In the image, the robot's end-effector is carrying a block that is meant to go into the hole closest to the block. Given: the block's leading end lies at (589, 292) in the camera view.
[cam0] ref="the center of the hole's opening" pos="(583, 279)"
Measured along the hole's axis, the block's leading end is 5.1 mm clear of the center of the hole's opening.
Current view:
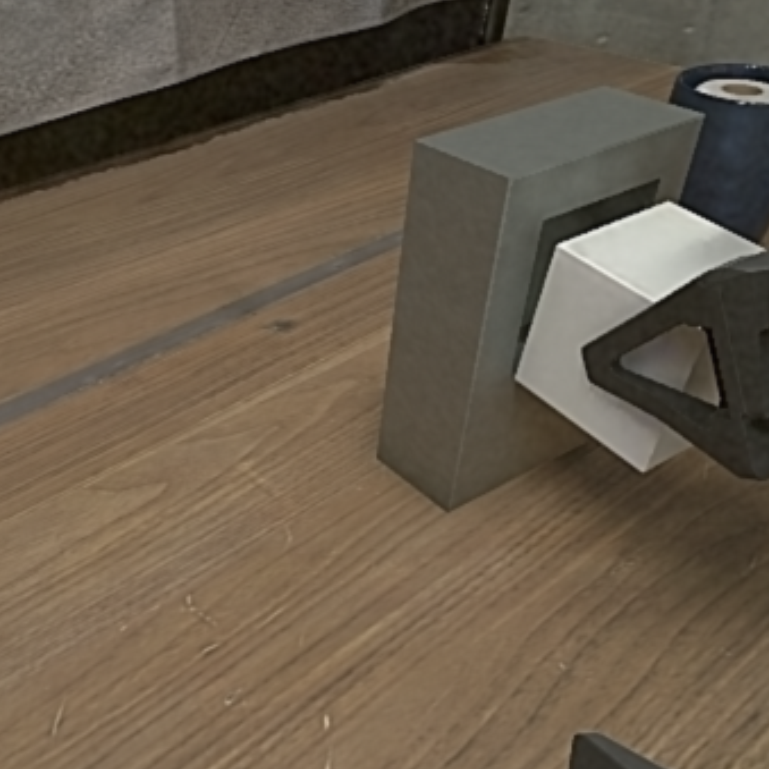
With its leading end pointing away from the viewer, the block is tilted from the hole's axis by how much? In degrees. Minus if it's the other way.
-2
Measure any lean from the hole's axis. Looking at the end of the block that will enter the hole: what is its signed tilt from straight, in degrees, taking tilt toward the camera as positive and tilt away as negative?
2°
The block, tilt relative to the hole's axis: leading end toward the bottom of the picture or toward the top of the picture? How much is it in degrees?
6° up
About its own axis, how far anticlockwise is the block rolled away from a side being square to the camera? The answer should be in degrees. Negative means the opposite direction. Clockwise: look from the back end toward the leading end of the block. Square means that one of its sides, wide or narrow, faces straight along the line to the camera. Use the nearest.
35
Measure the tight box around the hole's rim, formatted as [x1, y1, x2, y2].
[509, 177, 660, 376]
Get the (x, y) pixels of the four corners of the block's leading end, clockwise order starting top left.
(556, 244), (668, 200), (617, 332), (513, 379)
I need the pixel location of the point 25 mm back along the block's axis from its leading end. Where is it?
(640, 323)
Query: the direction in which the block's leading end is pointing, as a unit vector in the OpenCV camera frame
[-0.51, -0.57, 0.65]
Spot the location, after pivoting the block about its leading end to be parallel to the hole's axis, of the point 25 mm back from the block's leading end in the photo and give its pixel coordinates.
(642, 317)
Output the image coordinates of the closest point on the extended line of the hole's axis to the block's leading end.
(594, 283)
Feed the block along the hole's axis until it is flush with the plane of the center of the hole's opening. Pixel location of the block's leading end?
(579, 287)
